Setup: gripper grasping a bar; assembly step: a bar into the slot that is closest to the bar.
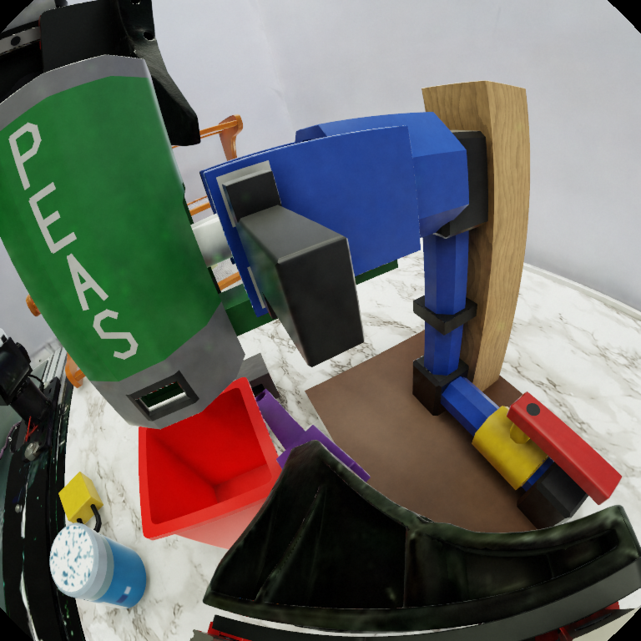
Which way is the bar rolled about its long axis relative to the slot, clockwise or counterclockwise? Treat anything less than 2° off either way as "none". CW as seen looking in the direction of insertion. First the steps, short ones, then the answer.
Across its leading end, its midline runs from [254, 401] to [266, 390]
Matched to the slot, that would run from [252, 400] to [267, 392]
So it's rolled about 15° counterclockwise
Answer: counterclockwise

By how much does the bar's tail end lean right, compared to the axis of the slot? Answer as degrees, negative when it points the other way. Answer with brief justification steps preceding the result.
Leading end at [260, 396]
50 mm back along its center line: [279, 419]
If it were straight, that would be at [270, 428]
The difference has a component of 10.9 px right
At about 1.54 px/mm, that's 10.9 / 1.54 = 7.1 mm
Its tail end leans asin(7.1 / 50) = 8° that way, so its leading end points left
Answer: 8

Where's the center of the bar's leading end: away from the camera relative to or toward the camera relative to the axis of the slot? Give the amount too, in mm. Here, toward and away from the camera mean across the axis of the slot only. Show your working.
Leading end at [260, 396], slot at [255, 390]
Gap along the axis ≈ 19.2 mm
Pushed straight in, it lands at [257, 386]
Its miss has a component of 3.4 px toward the camera
Scale that way ≈ 1.06 px/mm
Offset = 3.4 / 1.06 = 3.2 mm
Answer: 3.2 mm toward

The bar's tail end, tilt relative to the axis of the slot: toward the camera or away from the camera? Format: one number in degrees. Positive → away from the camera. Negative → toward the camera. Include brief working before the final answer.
Leading end at [260, 396]
50 mm back along its center line: [279, 419]
If it were straight, that would be at [270, 428]
The difference has a component of 5.7 px toward the camera
At about 1.3 px/mm, that's 5.7 / 1.3 = 4.4 mm
Its tail end leans asin(4.4 / 50) = 5° that way, so its leading end points away from the camera
Answer: -5

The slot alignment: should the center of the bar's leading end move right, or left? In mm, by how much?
3.0 mm left

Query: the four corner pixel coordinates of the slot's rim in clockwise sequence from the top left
[244, 391], [261, 383], [265, 390], [248, 398]

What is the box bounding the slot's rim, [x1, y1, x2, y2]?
[244, 383, 265, 398]

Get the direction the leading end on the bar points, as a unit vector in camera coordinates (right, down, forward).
[-0.42, -0.07, 0.90]
